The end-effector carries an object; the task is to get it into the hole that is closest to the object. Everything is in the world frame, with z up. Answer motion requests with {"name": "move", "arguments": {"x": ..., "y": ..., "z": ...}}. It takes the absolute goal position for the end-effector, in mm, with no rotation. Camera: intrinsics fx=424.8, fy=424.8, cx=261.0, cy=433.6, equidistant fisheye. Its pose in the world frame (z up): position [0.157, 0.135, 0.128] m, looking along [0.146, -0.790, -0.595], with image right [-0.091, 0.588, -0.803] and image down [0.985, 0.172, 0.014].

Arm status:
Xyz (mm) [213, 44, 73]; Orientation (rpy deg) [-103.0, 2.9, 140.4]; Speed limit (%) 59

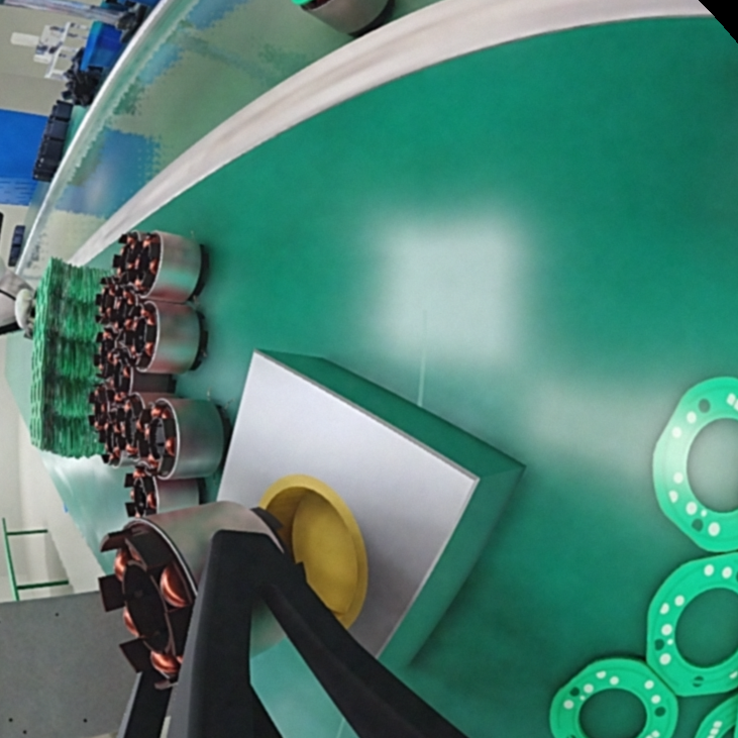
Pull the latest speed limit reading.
59%
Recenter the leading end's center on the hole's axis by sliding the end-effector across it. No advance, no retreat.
{"name": "move", "arguments": {"x": 215, "y": 41, "z": 73}}
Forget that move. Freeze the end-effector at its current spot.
{"name": "move", "arguments": {"x": 213, "y": 44, "z": 73}}
